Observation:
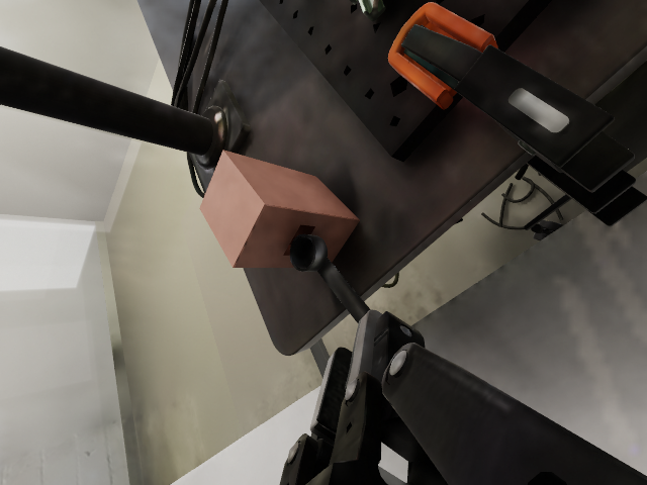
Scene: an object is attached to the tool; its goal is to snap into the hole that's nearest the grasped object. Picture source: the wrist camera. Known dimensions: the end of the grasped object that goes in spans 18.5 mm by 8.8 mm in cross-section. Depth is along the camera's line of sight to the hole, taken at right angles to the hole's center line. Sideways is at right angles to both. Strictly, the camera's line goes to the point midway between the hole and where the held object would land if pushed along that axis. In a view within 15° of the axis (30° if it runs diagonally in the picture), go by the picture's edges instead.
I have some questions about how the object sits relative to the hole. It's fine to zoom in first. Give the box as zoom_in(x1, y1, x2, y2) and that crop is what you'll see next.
zoom_in(250, 200, 420, 370)
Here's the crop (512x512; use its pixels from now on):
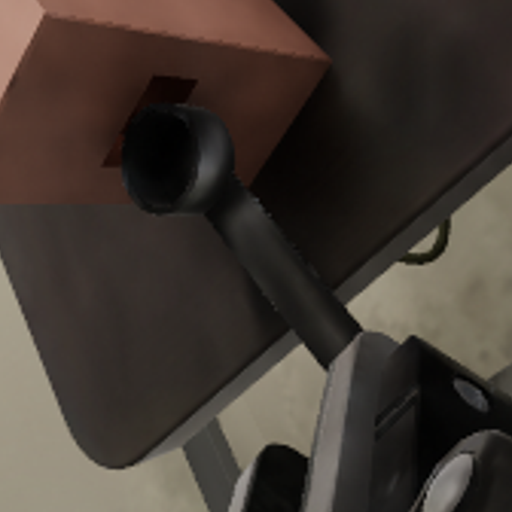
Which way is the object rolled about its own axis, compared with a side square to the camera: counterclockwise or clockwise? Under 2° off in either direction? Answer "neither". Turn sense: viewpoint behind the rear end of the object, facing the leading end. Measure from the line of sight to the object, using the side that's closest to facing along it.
Counterclockwise
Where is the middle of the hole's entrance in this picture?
[149, 123]
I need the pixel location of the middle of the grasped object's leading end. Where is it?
[148, 124]
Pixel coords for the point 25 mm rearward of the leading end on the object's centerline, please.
[228, 223]
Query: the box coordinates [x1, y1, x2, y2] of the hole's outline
[100, 74, 199, 167]
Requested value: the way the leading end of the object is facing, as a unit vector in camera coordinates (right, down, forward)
[-0.55, -0.63, 0.56]
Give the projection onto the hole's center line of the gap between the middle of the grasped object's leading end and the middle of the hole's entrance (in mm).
1
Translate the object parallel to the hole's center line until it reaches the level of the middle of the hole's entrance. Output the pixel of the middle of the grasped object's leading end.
[144, 119]
